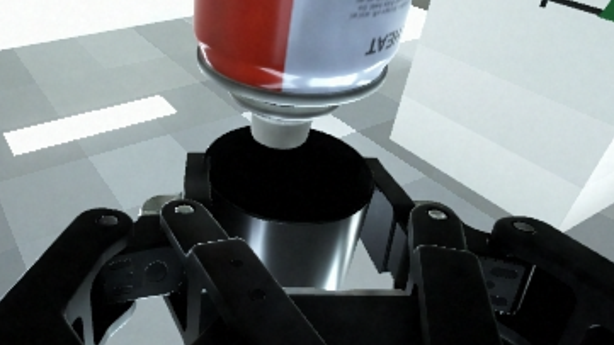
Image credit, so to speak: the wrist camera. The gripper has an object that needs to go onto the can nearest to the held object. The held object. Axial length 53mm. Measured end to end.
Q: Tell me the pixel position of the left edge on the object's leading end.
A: [203, 154]
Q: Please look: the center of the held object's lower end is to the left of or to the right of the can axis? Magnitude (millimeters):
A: right, 4 mm
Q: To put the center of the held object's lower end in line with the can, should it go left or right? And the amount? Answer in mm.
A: left, 4 mm
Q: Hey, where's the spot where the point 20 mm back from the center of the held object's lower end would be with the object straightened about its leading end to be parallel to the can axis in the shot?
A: [279, 215]
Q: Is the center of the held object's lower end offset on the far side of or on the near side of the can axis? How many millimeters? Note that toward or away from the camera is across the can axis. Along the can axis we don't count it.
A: 0 mm
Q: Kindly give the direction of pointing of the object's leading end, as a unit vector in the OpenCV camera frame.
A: [0.02, -0.81, -0.59]
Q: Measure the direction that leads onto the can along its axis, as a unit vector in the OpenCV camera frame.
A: [0.02, -0.81, -0.59]
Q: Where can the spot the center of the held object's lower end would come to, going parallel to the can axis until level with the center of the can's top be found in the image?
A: [291, 137]
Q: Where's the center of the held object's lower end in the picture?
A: [286, 166]
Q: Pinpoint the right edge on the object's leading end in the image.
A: [375, 179]
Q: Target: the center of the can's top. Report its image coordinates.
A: [279, 135]
